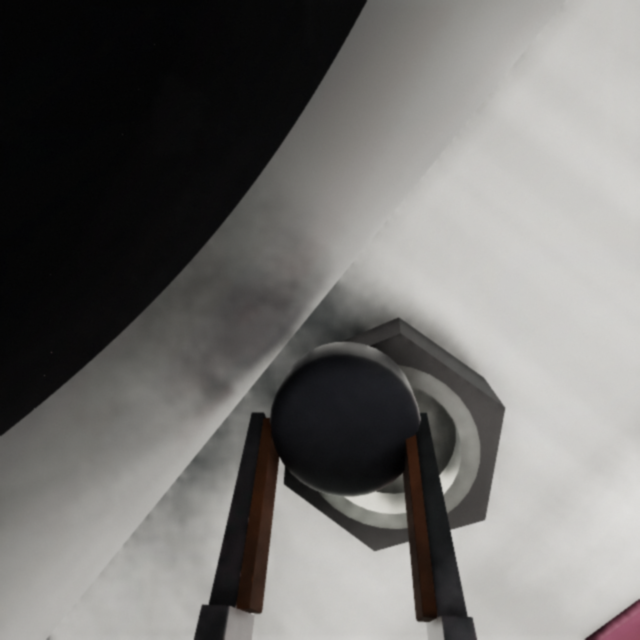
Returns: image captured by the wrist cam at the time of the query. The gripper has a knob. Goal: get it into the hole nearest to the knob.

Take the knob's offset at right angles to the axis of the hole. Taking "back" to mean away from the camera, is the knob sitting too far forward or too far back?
too far forward
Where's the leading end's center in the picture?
(345, 405)
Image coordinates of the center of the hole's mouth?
(386, 449)
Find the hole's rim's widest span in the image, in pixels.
147 px
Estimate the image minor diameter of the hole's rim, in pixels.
131 px
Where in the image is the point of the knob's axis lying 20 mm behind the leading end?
(343, 433)
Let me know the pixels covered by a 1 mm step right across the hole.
2.9
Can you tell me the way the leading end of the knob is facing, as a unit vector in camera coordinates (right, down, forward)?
[0.09, -0.19, 0.98]
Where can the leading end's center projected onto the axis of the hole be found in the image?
(386, 460)
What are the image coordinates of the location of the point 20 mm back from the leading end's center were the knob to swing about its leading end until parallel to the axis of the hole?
(337, 433)
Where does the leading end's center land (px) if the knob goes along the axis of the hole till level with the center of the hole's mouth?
(347, 397)
